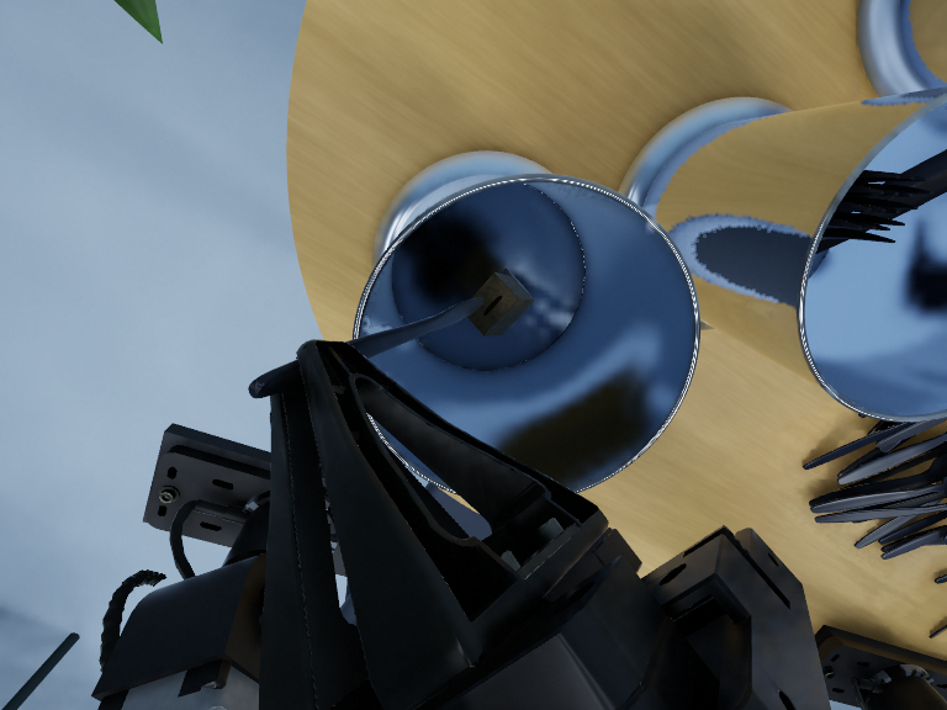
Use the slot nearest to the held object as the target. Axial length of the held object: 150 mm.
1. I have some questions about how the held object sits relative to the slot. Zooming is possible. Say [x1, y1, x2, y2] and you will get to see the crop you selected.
[430, 230, 560, 360]
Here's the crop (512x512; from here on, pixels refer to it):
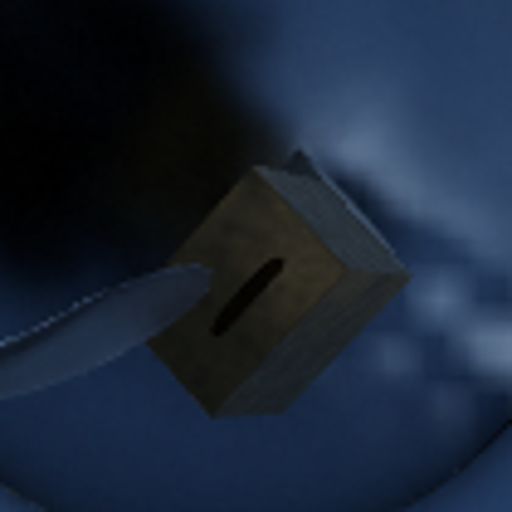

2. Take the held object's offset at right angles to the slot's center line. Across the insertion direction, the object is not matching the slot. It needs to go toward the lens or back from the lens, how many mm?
Back from the lens, 1.7 mm.

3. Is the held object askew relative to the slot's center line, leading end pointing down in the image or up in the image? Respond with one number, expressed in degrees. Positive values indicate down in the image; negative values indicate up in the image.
-7.7

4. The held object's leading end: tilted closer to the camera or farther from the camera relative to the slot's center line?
Farther

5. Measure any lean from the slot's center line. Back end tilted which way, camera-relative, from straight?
Toward the camera.

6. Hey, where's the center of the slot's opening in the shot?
[246, 295]

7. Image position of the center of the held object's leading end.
[196, 295]

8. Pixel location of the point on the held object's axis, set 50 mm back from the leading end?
[42, 350]

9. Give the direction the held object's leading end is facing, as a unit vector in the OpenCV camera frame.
[0.33, -0.21, 0.92]

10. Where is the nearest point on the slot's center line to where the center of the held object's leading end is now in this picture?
[184, 291]

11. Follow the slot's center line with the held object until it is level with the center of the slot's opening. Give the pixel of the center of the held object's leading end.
[257, 299]

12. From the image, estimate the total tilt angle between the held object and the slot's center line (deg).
11.2 degrees
